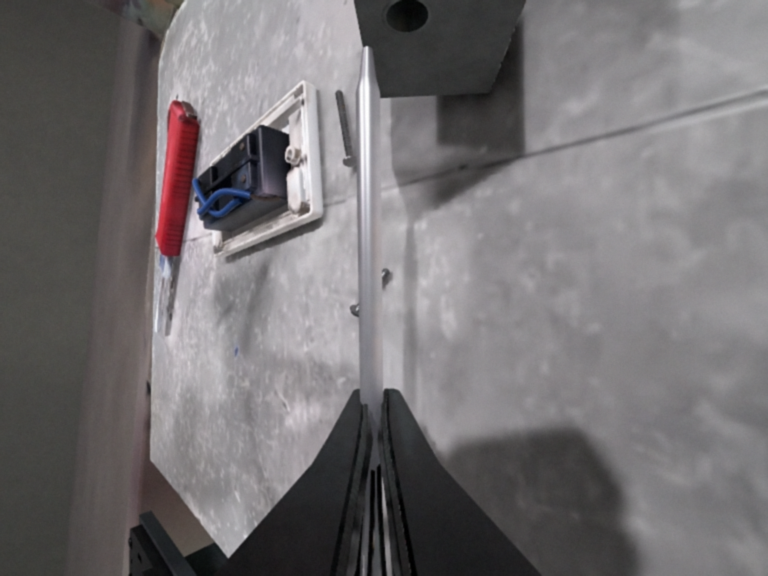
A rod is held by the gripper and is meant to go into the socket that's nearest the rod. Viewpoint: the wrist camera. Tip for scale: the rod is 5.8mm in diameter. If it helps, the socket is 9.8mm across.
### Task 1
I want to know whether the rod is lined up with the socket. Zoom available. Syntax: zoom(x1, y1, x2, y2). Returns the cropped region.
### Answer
zoom(290, 0, 490, 200)
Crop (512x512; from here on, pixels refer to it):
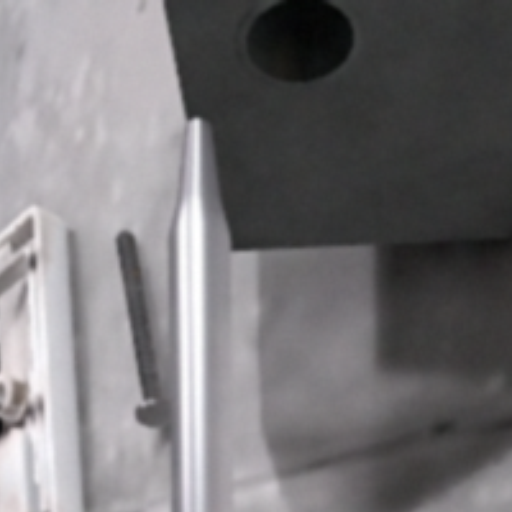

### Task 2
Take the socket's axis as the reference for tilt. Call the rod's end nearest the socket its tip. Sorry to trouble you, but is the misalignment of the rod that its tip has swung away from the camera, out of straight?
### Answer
No

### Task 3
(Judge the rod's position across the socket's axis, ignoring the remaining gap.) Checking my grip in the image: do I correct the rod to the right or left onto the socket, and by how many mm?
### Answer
Right, 9.4 mm
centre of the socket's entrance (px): [299, 42]
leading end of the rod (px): [197, 126]
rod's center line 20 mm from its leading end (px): [200, 349]
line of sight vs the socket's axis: 52°
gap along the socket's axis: 7.5 mm
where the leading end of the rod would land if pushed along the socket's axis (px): [197, 46]
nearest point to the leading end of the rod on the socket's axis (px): [300, 123]
